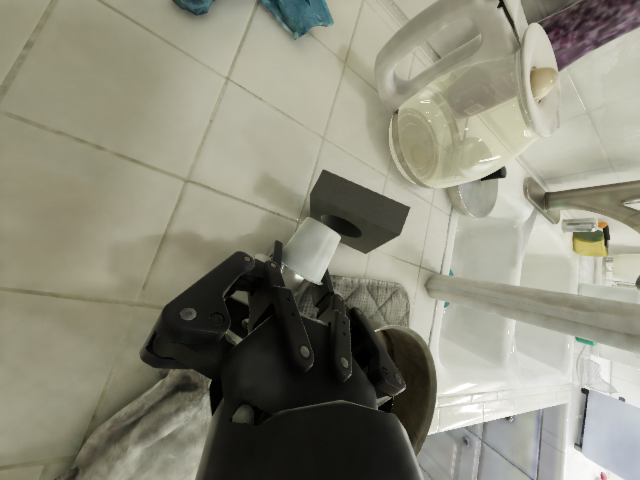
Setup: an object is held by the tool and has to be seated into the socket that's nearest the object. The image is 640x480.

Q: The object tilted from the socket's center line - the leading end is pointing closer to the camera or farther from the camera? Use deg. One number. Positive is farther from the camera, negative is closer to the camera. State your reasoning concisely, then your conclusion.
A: If it were straight, the object would be seen about 73° from end-on
It's seen about 84° from end-on
Its rear end leans 84 - 73 = 11° farther from the camera, so its leading end points closer to the camera
So: -11
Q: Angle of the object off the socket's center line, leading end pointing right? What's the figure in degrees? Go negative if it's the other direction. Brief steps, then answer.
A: Leading end at [324, 227]
30 mm back along its center line: [307, 255]
If it were straight, that would be at [309, 256]
The difference has a component of 3.3 px left
At about 1.13 px/mm, that's 3.3 / 1.13 = 2.9 mm
Its rear end leans asin(2.9 / 30) = 6° that way, so its leading end points right
So: +6
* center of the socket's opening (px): [340, 226]
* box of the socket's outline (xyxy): [320, 214, 361, 237]
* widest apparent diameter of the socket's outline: 45 px
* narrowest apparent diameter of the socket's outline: 15 px
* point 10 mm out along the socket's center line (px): [336, 236]
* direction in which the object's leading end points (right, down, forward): [0.51, -0.86, 0.04]
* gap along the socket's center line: 7.2 mm
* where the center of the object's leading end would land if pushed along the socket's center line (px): [327, 220]
